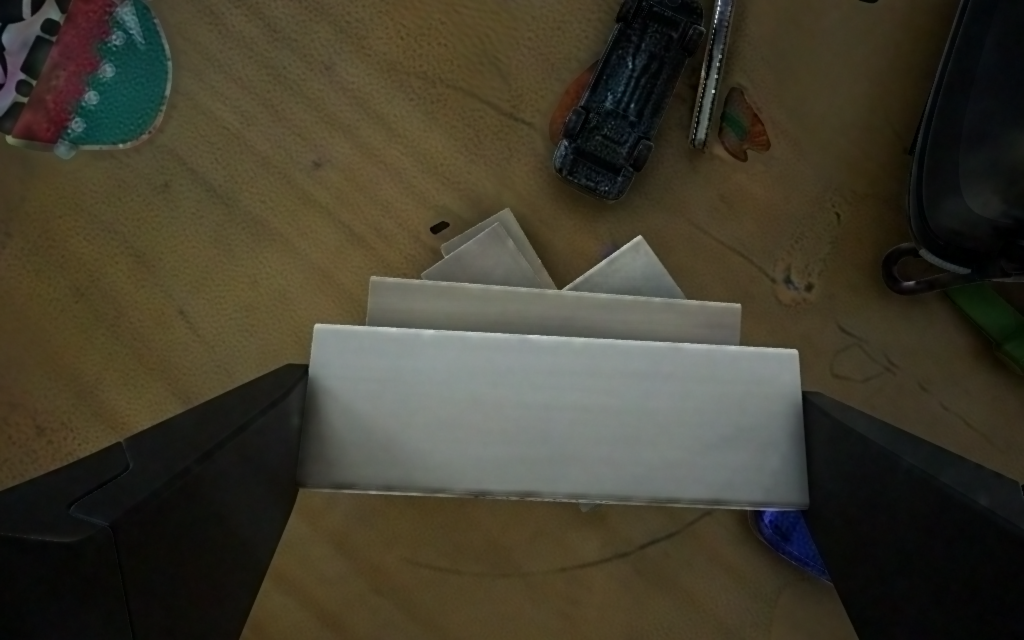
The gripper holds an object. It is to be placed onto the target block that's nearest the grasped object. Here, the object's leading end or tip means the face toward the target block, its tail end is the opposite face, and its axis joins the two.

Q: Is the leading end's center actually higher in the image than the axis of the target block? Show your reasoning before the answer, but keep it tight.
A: Leading end at (548, 426), target block at (553, 350)
Gap along the axis ≈ 20.9 mm
Pushed straight on, it lands at (538, 416)
Its miss has a component of 66.1 px toward the bottom of the picture
Scale that way ≈ 5.05 px/mm
Offset = 66.1 / 5.05 = 13.1 mm
Final answer: No

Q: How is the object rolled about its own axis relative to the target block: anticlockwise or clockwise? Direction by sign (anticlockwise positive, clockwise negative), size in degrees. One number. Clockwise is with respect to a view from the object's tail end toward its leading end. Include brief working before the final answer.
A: Across its leading end, its midline runs from (323, 415) to (767, 436)
Matched to the target block, that would run from (323, 410) to (767, 441)
So it's rolled about 1° anticlockwise
Final answer: 1

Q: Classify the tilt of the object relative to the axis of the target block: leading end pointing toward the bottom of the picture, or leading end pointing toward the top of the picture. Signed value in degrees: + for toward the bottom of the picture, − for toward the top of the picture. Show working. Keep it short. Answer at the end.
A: Leading end at (548, 426)
10 mm back along its center line: (555, 418)
If it were straight, that would be at (554, 432)
The difference has a component of 13.6 px toward the top of the picture
At about 6.5 px/mm, that's 13.6 / 6.5 = 2.1 mm
Its tail end leans asin(2.1 / 10) = 12° that way, so its leading end points toward the bottom of the picture
Final answer: 12
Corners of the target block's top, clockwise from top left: (368, 273), (743, 302), (737, 426), (357, 400)
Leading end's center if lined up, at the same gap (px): (565, 348)
